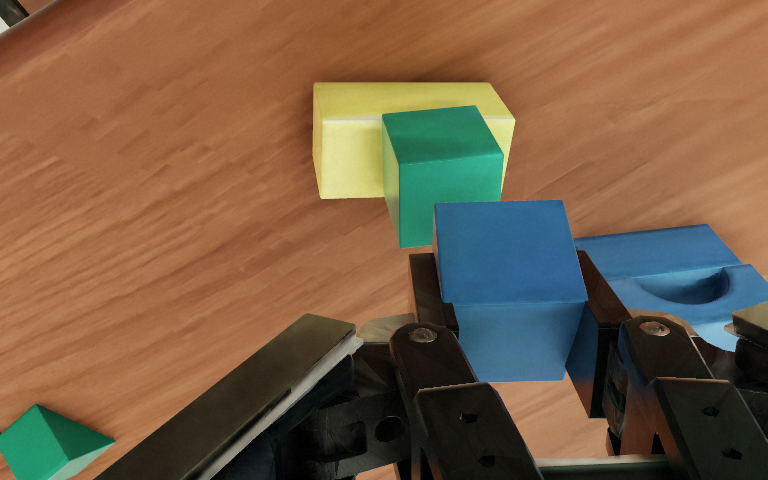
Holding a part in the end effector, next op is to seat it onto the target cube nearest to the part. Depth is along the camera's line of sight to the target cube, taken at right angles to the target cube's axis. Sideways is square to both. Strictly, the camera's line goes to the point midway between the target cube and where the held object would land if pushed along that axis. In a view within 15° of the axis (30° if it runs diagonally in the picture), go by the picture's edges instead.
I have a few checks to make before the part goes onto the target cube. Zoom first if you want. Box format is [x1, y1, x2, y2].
[340, 50, 710, 420]
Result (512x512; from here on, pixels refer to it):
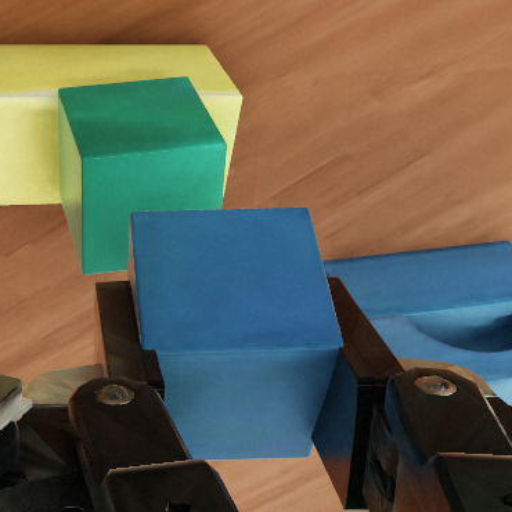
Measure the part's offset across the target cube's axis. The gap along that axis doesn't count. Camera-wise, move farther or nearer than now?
Farther
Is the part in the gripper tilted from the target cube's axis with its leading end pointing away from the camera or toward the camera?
Toward
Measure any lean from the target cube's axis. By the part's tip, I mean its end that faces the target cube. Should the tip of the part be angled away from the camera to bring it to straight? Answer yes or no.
yes
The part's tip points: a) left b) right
b
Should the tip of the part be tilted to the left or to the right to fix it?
The tip should be tilted to the left.
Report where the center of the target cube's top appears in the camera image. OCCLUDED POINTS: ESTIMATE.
(153, 212)
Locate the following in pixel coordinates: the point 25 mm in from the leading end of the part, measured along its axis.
(230, 389)
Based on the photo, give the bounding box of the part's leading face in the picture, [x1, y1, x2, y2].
[124, 204, 309, 325]
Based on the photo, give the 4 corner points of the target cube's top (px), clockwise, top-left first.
(80, 157), (229, 142), (218, 261), (81, 277)
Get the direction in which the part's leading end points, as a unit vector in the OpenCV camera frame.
[-0.02, -0.74, 0.67]
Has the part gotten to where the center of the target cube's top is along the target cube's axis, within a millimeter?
No
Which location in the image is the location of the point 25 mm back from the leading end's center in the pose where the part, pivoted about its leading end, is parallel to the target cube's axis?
(256, 366)
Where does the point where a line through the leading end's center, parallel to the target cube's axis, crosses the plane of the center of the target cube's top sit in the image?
(166, 173)
